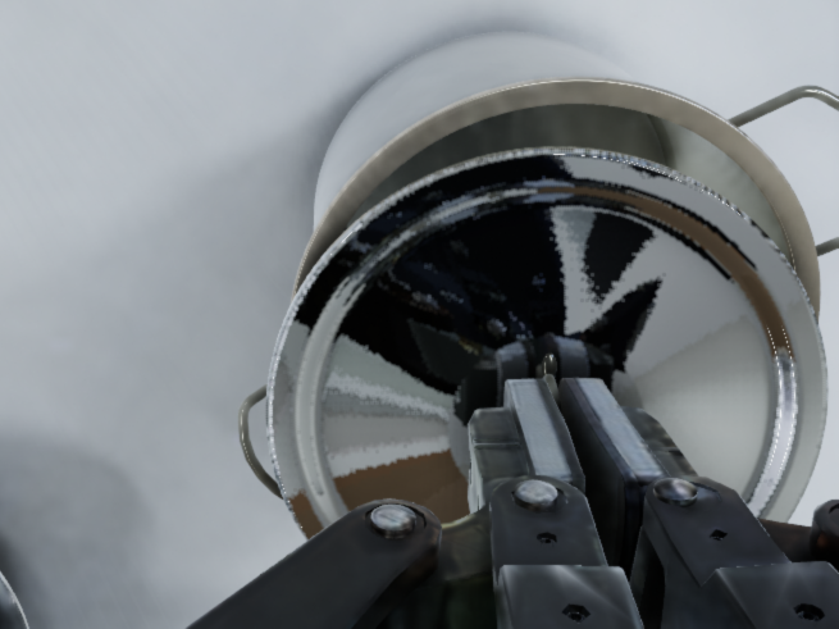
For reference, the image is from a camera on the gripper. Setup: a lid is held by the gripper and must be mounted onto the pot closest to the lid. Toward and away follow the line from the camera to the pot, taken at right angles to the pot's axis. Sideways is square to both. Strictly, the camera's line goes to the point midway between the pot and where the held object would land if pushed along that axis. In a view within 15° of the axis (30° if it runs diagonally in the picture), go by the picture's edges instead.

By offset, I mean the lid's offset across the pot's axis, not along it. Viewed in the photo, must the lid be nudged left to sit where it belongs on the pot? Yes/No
No
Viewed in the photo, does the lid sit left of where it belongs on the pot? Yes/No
Yes
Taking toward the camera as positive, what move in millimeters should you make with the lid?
9.7 mm
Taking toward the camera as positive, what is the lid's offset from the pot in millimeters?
-9.7 mm
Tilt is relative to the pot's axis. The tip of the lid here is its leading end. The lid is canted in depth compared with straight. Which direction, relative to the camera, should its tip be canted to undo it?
Toward the camera
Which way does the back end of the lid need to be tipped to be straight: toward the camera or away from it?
The back end needs to be tipped away from the camera.
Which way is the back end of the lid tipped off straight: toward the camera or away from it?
The back end is tipped toward the camera.
